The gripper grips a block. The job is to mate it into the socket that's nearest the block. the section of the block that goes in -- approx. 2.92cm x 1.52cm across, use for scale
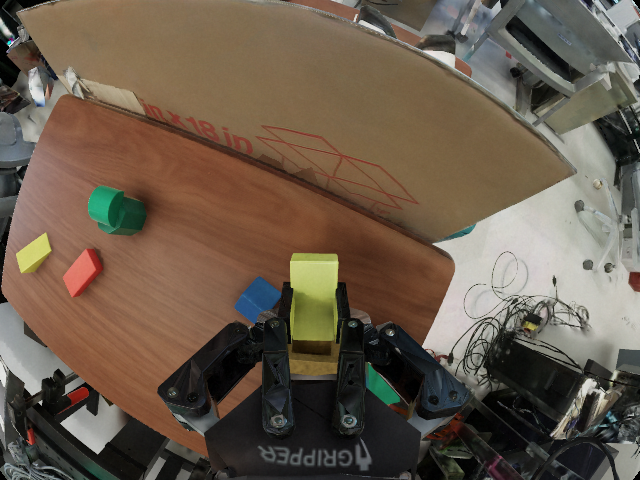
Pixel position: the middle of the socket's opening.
(312, 346)

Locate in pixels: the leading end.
(313, 334)

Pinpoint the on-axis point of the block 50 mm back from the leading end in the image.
(314, 271)

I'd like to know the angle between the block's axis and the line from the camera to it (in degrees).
52.9°

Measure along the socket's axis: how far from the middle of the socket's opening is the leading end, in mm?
18.2 mm

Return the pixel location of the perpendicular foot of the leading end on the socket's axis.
(315, 328)

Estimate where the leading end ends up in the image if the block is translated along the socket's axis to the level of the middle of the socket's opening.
(311, 353)

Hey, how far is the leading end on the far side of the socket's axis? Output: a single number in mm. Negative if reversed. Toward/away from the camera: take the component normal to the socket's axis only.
-8.1

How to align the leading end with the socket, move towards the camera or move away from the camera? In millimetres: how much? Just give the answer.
Away, 8.1 mm

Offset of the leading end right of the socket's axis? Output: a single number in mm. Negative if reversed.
-0.6

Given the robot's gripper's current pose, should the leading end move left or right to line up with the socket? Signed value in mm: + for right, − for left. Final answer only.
0.6

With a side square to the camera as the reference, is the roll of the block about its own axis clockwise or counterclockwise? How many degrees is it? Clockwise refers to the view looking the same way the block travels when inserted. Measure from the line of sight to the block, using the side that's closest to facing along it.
Clockwise, 0.2°

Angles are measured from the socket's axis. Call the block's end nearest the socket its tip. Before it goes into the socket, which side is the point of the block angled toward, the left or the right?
It's angled toward the right.
